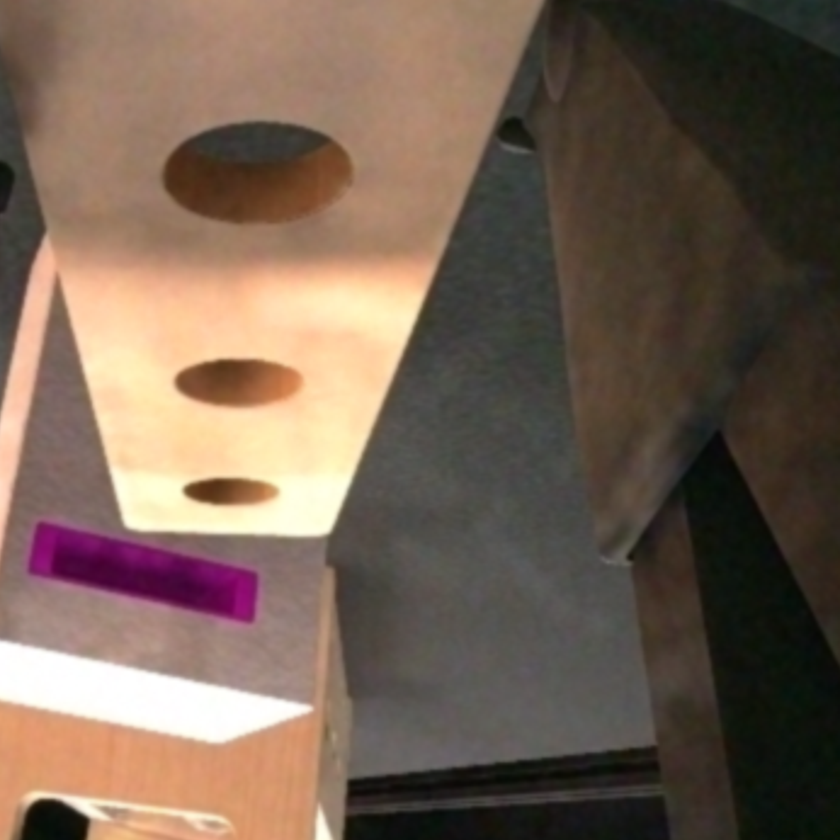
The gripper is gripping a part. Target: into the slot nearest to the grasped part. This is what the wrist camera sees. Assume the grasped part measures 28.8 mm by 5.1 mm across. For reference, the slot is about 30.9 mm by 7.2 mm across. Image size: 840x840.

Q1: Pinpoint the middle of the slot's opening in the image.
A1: (146, 573)
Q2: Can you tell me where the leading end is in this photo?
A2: (227, 516)
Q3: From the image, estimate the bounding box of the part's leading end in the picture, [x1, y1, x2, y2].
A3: [128, 497, 326, 537]
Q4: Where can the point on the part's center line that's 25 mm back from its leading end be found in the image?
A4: (231, 463)
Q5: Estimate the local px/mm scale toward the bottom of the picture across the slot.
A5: 6.0
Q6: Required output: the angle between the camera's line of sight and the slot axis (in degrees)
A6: 22.4 degrees
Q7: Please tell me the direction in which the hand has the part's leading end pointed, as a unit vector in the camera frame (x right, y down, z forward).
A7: [0.07, 0.32, 0.95]
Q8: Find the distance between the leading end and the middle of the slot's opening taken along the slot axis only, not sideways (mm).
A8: 25.8 mm
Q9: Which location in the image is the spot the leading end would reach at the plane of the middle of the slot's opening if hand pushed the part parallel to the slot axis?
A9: (172, 564)
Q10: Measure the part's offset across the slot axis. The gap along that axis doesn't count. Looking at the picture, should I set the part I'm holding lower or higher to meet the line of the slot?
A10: lower
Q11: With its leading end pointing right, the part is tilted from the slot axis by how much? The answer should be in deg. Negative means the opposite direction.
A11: +19.4
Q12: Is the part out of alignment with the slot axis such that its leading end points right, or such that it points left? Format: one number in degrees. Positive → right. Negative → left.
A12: +19.4
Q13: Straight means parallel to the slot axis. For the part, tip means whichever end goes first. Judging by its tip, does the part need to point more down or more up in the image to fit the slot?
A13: down
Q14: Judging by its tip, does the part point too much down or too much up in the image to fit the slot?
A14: up
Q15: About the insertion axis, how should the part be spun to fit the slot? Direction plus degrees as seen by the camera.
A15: CW 6.4°
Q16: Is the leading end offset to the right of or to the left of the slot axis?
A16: right
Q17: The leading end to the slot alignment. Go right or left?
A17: left
